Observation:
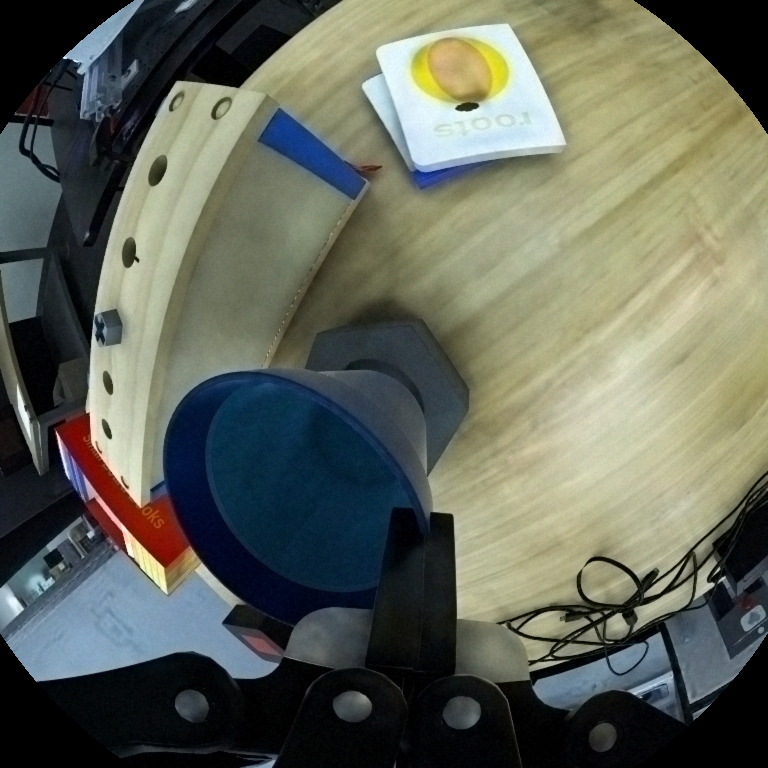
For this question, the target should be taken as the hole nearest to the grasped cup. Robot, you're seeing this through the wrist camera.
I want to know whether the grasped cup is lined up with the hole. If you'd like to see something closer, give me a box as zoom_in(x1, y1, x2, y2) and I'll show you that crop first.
zoom_in(200, 260, 590, 650)
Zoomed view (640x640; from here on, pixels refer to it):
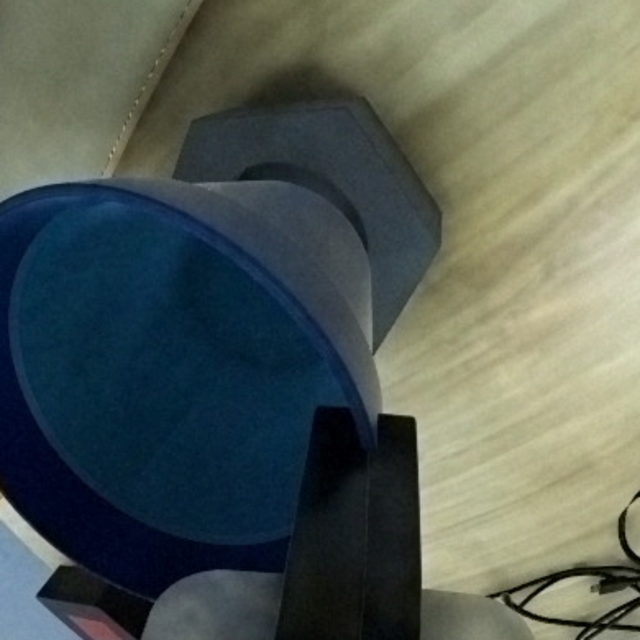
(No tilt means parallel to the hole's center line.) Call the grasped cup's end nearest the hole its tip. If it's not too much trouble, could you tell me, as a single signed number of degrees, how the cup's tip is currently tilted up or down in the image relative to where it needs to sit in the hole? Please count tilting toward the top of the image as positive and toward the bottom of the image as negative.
-7°
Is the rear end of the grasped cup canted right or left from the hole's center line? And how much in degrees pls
2° right
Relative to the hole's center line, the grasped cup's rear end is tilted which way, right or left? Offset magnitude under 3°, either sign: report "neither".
neither
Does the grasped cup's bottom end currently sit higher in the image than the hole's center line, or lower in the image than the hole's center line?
higher
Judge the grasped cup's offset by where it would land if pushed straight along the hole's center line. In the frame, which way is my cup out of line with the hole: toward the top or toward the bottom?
top
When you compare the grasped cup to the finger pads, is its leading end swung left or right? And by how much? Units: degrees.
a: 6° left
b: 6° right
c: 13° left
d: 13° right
b
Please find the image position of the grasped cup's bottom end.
[273, 278]
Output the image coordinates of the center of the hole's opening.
[281, 248]
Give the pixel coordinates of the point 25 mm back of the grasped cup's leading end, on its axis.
[243, 310]
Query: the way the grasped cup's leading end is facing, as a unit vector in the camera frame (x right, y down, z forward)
[0.23, -0.17, 0.96]
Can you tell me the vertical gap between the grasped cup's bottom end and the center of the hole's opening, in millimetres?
38.5
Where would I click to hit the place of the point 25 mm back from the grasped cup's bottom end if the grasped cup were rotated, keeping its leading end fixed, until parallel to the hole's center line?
[240, 320]
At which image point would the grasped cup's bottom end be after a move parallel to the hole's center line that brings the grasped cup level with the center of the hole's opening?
[308, 232]
